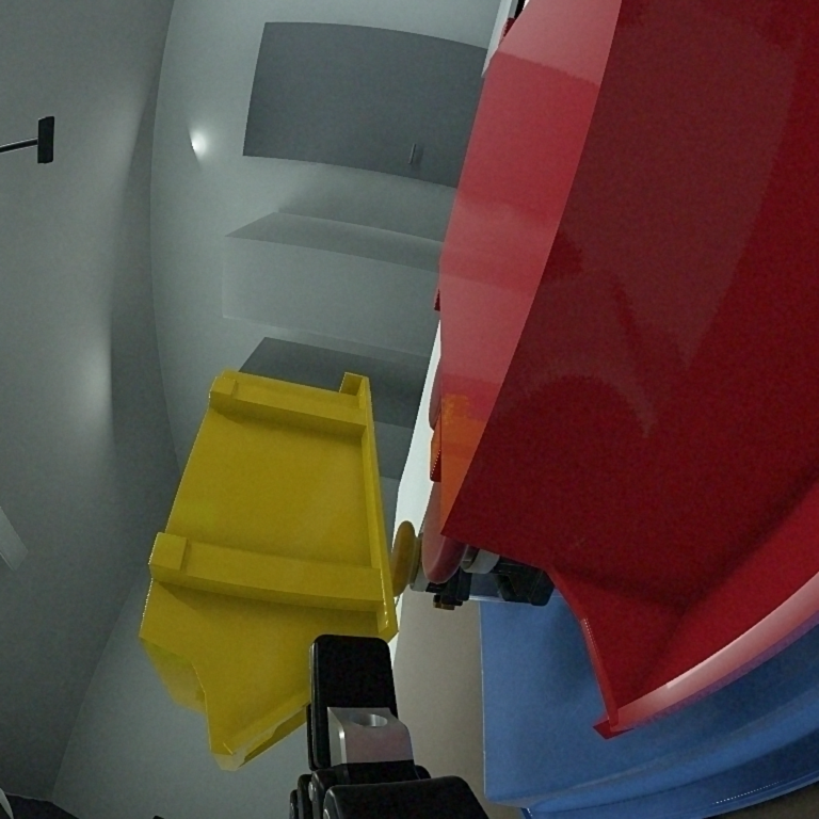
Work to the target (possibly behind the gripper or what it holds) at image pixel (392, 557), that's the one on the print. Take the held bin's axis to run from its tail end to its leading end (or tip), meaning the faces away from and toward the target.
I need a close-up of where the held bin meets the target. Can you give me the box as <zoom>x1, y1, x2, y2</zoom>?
<zoom>20, 270, 470, 720</zoom>
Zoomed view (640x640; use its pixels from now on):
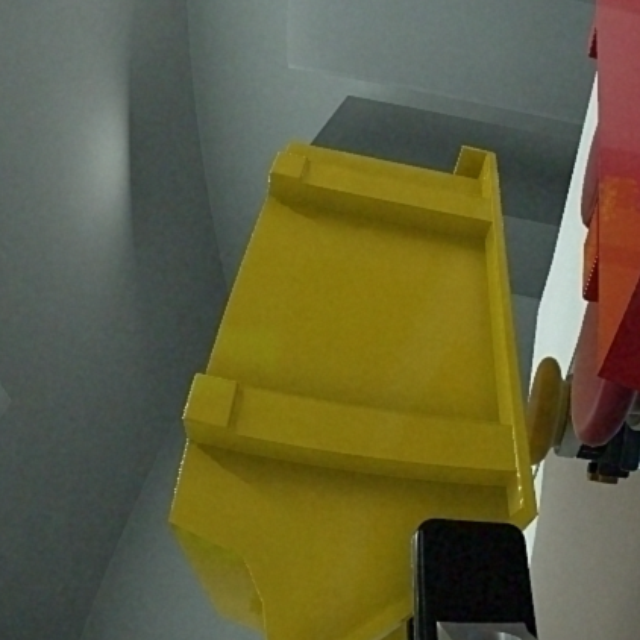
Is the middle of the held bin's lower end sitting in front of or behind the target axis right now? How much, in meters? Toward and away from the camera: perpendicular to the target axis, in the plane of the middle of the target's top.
Hard to tell from this view: probably between 0.0100 m in front and 0.0120 m behind. I'd look again from closer, or from another side.
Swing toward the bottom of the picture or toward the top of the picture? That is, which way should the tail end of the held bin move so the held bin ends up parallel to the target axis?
Up
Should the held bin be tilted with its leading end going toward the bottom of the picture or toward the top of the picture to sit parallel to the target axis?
Down
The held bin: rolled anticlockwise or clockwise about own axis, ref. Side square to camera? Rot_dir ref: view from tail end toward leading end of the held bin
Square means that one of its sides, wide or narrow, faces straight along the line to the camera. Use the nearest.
Anticlockwise
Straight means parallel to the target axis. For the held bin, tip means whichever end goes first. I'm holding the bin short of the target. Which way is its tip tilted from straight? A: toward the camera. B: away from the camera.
B
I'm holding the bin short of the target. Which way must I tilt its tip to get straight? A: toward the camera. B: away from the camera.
A
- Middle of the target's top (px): (530, 409)
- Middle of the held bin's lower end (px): (463, 391)
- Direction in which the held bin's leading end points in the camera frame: [0.93, 0.20, 0.31]
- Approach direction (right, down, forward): [0.98, 0.20, 0.07]
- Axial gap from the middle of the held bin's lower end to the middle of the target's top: 0.0243 m
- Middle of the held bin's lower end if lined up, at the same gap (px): (462, 396)
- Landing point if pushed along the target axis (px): (531, 404)
